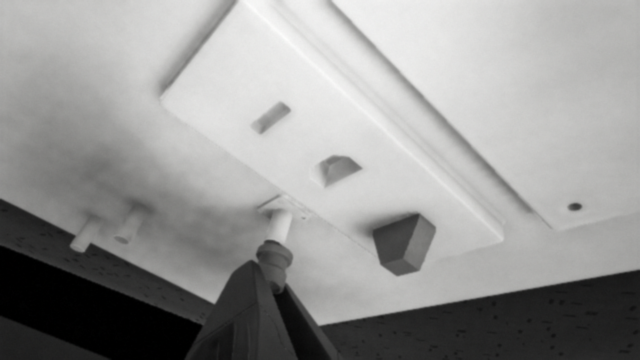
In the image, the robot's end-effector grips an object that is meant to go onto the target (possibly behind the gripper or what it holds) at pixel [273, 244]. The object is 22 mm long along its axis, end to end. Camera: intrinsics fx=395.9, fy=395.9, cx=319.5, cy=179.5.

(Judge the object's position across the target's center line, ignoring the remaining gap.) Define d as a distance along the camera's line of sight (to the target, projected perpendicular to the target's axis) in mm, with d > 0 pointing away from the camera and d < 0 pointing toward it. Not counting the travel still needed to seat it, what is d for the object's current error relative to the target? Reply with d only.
1.9
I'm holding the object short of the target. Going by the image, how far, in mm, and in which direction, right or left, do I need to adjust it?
1.9 mm, left
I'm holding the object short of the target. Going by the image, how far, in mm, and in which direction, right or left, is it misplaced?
1.9 mm, right
